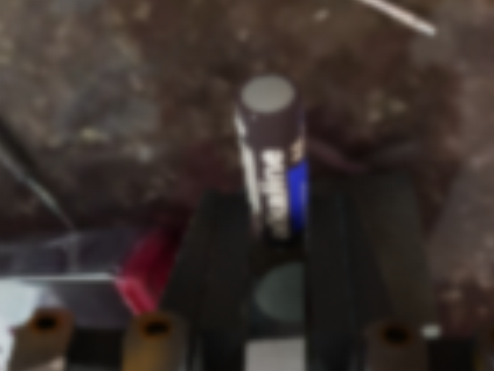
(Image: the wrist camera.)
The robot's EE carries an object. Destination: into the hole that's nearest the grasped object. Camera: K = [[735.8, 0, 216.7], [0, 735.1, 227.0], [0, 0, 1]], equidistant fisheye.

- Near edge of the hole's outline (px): [300, 320]

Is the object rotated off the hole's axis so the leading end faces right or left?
Left

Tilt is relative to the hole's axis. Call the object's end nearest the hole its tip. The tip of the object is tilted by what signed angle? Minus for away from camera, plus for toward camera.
-11°

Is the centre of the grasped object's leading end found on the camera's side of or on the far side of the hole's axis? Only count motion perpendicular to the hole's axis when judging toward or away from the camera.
Far side

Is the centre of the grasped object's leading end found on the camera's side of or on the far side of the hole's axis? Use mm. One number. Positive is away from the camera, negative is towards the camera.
12.0
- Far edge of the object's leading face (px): [278, 210]
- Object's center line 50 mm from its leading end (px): [267, 93]
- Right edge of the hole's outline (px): [332, 284]
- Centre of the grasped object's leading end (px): [282, 231]
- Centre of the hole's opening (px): [294, 291]
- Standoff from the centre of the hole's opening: 10.2 mm
